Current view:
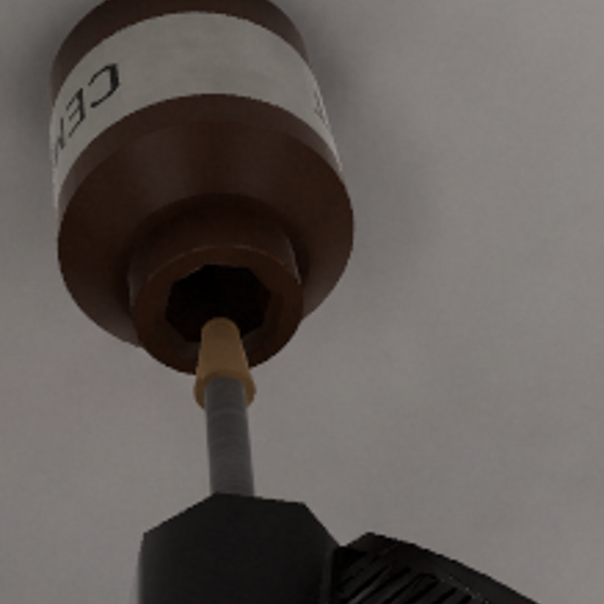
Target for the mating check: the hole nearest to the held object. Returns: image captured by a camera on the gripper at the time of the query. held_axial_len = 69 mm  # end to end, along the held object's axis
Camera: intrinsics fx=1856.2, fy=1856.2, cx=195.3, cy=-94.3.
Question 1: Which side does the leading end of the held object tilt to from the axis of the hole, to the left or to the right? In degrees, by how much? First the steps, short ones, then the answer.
Leading end at (219, 325)
30 mm back along its center line: (232, 489)
If it were straight, that would be at (249, 507)
The difference has a component of 14.2 px to the left
At about 8.95 px/mm, that's 14.2 / 8.95 = 1.6 mm
Its tail end leans asin(1.6 / 30) = 3° that way, so its leading end points to the right
Final answer: 3° right
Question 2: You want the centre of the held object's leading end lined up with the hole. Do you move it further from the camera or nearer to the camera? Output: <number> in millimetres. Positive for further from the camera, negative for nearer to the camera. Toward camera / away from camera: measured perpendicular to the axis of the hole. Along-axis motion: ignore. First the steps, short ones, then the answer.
Leading end at (219, 325), hole at (218, 313)
Gap along the axis ≈ 2.6 mm
Pushed straight in, it lands at (217, 311)
Its miss has a component of 2.4 px nearer to the camera
Scale that way ≈ 5.96 px/mm
Offset = 2.4 / 5.96 = 0.4 mm
Final answer: 0.4
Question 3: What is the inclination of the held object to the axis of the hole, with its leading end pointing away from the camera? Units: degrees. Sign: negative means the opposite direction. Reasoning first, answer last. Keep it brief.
If it were straight, the held object would be seen about 42° from end-on
It's seen about 37° from end-on
Its tail end leans 42 - 37 = 5° nearer to the camera, so its leading end points further from the camera
Final answer: 5
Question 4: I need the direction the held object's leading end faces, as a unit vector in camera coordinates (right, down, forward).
[-0.04, -0.40, 0.91]
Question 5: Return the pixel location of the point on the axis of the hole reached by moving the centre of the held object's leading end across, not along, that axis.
(221, 327)
